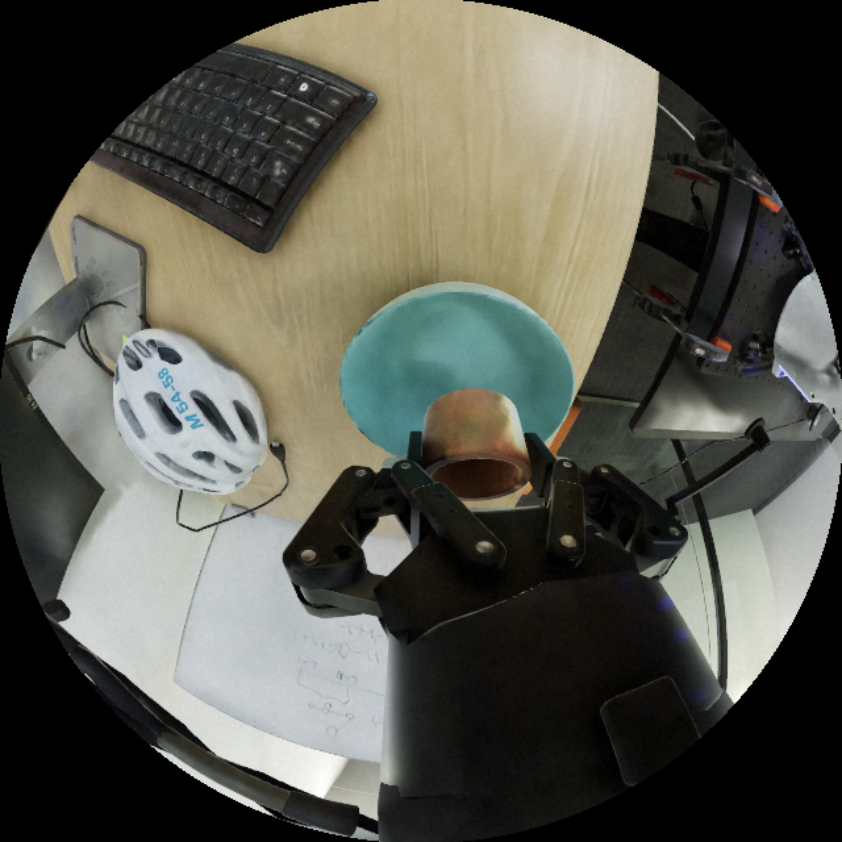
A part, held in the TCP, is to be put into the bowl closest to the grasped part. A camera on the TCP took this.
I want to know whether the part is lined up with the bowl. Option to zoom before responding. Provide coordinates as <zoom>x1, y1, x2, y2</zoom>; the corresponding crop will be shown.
<zoom>230, 110, 700, 580</zoom>
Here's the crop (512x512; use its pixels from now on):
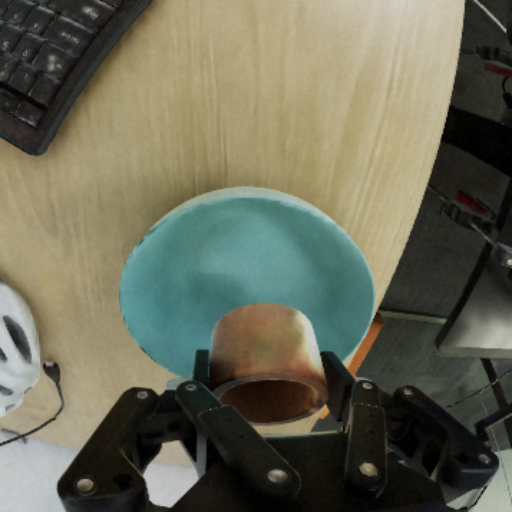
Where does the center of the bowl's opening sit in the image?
x=247, y=321
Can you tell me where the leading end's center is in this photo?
x=262, y=335
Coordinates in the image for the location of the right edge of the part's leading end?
x=311, y=333
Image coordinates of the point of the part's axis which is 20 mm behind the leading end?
x=264, y=364
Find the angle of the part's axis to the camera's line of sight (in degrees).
52.8
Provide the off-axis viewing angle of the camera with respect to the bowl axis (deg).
44.5
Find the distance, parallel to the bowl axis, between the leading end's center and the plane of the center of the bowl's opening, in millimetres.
22 mm
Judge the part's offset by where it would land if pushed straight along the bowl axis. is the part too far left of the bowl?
no
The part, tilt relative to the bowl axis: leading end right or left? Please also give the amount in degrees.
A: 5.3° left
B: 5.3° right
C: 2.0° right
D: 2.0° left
D
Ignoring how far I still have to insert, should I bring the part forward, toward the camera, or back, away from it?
I should bring it back.
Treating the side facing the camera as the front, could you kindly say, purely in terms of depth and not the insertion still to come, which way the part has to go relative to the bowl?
Toward the back
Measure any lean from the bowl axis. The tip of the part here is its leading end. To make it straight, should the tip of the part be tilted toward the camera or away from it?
The tip should be tilted 5.8° away from the camera.
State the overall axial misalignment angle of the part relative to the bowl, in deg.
6.2
